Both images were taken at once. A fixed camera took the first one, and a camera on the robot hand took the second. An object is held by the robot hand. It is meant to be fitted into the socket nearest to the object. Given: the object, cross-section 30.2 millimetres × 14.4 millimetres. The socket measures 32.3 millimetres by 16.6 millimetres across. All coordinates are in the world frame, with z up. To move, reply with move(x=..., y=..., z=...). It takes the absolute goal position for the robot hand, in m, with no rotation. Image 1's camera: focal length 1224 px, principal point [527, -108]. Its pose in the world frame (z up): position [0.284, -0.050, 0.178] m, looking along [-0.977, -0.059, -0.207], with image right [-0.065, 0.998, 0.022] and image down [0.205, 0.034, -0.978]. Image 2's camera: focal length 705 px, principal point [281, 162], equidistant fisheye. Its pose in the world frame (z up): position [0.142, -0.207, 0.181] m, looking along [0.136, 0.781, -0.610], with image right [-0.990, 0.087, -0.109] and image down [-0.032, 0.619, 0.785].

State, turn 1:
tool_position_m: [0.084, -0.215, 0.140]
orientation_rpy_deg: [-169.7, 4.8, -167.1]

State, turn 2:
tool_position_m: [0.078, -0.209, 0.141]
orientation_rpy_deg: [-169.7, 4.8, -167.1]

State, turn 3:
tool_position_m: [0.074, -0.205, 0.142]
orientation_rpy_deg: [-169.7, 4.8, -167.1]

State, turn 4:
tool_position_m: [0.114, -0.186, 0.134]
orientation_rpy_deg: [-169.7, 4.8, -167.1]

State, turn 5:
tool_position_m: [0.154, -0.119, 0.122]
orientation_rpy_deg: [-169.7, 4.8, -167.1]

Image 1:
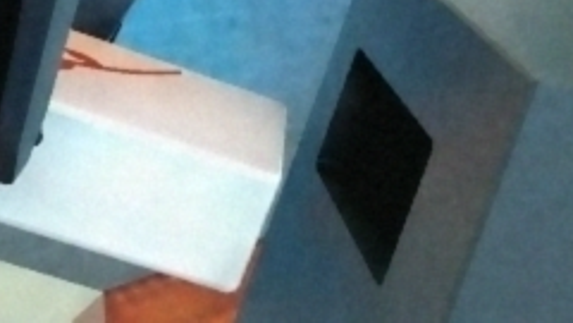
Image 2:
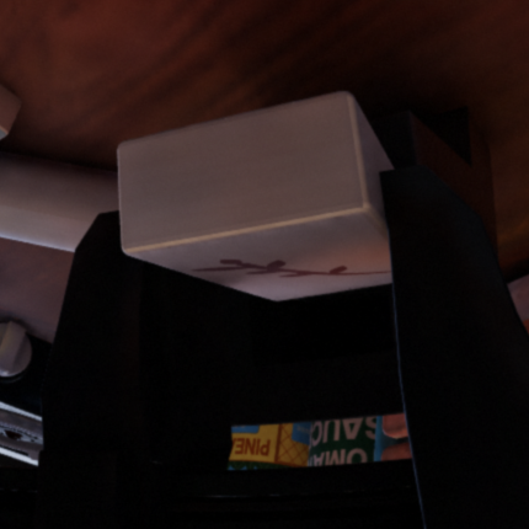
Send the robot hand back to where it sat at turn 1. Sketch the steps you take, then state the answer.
Now at [0.154, -0.119, 0.122]
Move by [-0.070, -0.096, 0.018]
x: 0.154 - 0.070 = 0.084
y: -0.119 - 0.096 = -0.215
z: 0.122 + 0.018 = 0.140
=> move(x=0.084, y=-0.215, z=0.140)
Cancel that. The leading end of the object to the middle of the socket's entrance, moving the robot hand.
move(x=0.159, y=-0.105, z=0.130)
